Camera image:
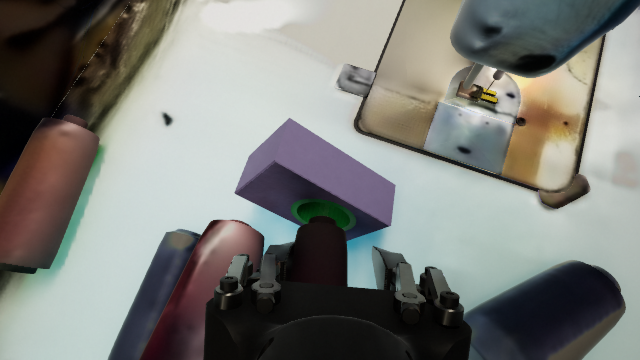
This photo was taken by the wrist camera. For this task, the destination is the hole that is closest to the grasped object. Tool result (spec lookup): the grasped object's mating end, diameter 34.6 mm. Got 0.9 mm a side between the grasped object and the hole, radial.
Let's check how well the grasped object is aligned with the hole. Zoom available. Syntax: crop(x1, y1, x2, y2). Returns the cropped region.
crop(270, 170, 410, 310)
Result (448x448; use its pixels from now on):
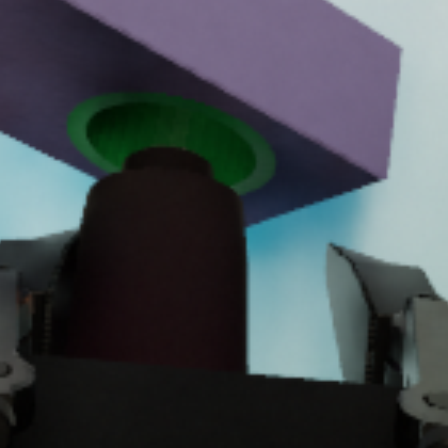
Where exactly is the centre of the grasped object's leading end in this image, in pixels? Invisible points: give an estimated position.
(168, 164)
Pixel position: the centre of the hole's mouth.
(170, 148)
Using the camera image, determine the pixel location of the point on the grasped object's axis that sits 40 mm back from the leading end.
(154, 354)
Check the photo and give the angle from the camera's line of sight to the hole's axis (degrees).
63 deg
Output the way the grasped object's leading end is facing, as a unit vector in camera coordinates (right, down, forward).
[0.07, -0.83, 0.55]
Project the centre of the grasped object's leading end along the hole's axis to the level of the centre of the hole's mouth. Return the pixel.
(171, 148)
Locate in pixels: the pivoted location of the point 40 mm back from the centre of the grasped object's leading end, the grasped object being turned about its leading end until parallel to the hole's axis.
(125, 351)
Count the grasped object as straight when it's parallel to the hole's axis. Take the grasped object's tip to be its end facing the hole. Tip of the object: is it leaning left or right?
Left.
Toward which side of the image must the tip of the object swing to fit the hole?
Right
